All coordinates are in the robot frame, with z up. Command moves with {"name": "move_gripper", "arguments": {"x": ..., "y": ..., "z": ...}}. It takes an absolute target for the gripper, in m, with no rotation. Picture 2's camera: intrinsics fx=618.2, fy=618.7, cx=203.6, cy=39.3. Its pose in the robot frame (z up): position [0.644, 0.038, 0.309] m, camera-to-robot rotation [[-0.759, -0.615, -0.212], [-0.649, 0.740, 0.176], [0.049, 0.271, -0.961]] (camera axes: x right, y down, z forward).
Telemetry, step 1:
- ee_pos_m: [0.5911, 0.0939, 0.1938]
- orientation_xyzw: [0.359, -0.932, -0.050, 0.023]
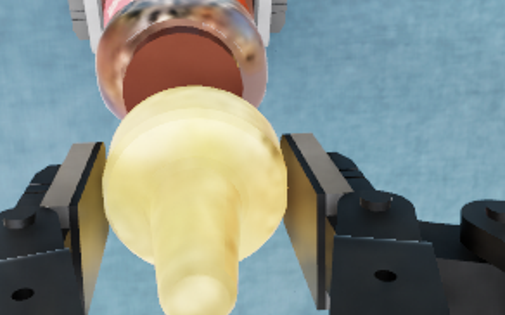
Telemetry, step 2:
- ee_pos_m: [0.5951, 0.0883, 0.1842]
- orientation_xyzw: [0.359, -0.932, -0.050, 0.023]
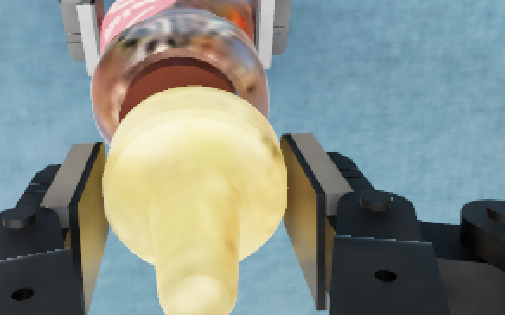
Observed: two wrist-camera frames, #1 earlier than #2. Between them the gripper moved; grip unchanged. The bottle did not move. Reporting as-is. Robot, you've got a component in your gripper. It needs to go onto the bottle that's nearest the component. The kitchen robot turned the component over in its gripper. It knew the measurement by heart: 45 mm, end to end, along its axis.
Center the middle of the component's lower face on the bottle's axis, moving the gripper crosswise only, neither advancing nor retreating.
{"name": "move_gripper", "arguments": {"x": 0.5952, "y": 0.0925, "z": 0.1842}}
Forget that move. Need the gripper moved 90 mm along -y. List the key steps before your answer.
Now at [0.5951, 0.0883, 0.1842]
Move by [0.0000, -0.0900, 0.0000]
x: 0.5951 + 0.0000 = 0.5951
y: 0.0883 - 0.0900 = -0.0017
z: 0.1842 + 0.0000 = 0.1842
=> {"name": "move_gripper", "arguments": {"x": 0.5951, "y": -0.0017, "z": 0.1842}}
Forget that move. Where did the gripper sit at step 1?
[0.5911, 0.0939, 0.1938]
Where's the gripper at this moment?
[0.5951, 0.0883, 0.1842]
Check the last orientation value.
[0.359, -0.932, -0.050, 0.023]
